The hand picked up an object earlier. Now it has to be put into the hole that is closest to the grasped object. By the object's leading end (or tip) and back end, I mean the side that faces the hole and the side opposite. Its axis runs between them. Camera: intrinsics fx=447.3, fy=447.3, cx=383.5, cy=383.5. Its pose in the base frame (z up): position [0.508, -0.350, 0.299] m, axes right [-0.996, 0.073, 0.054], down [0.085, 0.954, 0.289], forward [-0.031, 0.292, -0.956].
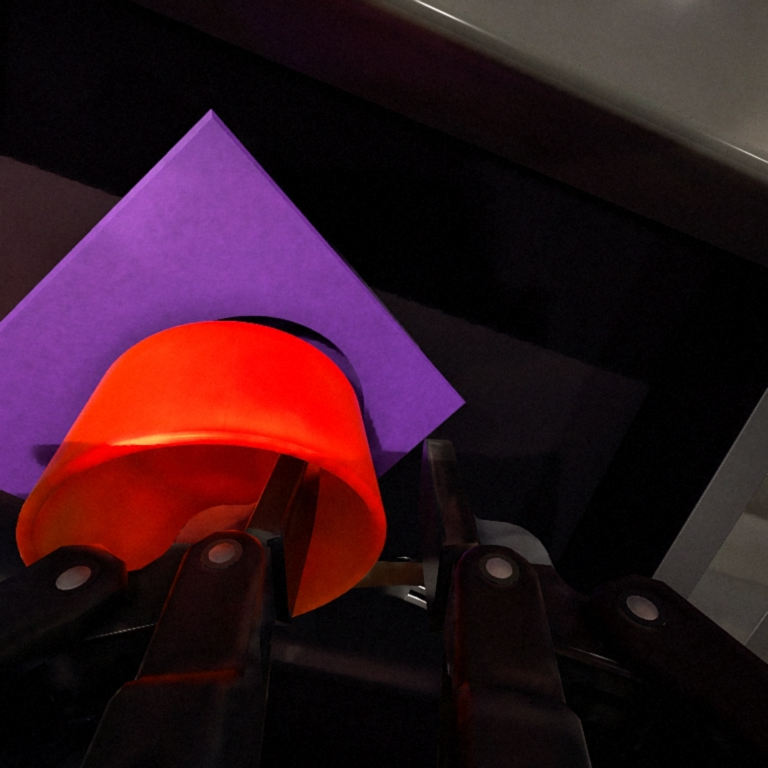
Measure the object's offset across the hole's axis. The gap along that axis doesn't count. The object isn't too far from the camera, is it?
No, it isn't.
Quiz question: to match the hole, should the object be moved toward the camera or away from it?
Away from it
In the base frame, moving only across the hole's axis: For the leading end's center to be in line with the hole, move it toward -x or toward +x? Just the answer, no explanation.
-x
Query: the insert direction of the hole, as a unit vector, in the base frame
[0.25, -0.23, -0.94]
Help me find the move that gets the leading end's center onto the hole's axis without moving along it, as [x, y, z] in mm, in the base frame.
[-2.7, 7.3, -2.5]
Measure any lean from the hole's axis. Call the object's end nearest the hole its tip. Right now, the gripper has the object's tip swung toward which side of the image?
Right
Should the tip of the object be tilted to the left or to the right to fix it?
The tip should be tilted to the left.
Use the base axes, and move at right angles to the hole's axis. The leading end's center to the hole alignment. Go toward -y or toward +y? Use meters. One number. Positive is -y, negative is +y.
-0.0073
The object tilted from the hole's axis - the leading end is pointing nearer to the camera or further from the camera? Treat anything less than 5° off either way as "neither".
Nearer
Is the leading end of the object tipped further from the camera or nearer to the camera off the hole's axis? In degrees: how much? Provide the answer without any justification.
10° nearer
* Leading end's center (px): [237, 421]
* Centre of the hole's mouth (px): [254, 425]
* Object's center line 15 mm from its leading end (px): [231, 471]
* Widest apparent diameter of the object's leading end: 255 px
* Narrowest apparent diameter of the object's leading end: 179 px
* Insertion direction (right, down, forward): [-0.32, -0.47, 0.83]
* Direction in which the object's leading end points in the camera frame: [-0.15, -0.63, 0.76]
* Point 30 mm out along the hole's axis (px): [265, 504]
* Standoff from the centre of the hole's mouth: 0.0089 m
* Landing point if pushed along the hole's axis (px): [236, 402]
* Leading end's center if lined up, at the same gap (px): [256, 444]
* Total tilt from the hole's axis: 14°
